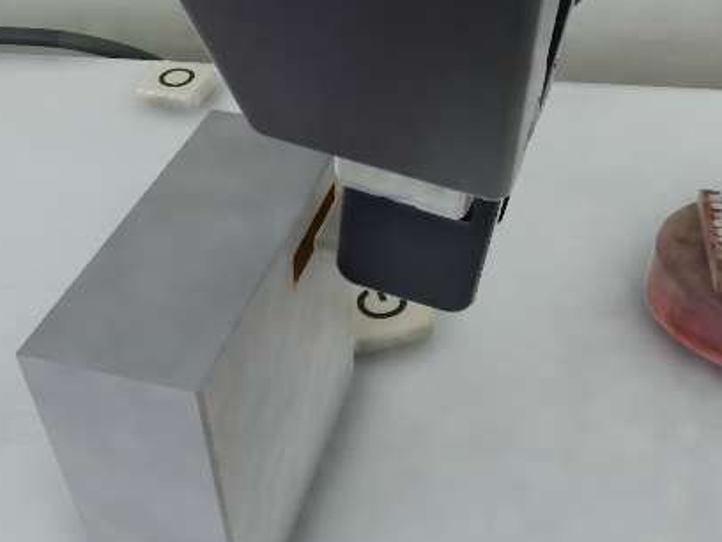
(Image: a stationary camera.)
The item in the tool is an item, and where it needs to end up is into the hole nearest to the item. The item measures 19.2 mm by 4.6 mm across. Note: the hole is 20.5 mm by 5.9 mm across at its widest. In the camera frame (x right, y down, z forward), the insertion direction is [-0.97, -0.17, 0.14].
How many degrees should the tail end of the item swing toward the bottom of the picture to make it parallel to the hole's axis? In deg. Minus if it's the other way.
0
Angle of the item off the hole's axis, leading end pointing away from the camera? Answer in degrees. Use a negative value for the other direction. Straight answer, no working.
3
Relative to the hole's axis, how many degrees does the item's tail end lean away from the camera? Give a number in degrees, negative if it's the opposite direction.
-3
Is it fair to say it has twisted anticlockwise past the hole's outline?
Yes
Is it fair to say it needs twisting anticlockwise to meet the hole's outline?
No
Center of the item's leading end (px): [332, 211]
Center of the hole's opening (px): [315, 231]
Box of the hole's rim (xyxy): [292, 180, 335, 286]
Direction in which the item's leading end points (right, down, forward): [-0.96, -0.17, 0.20]
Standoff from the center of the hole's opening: 2 mm
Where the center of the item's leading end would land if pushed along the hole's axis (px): [323, 210]
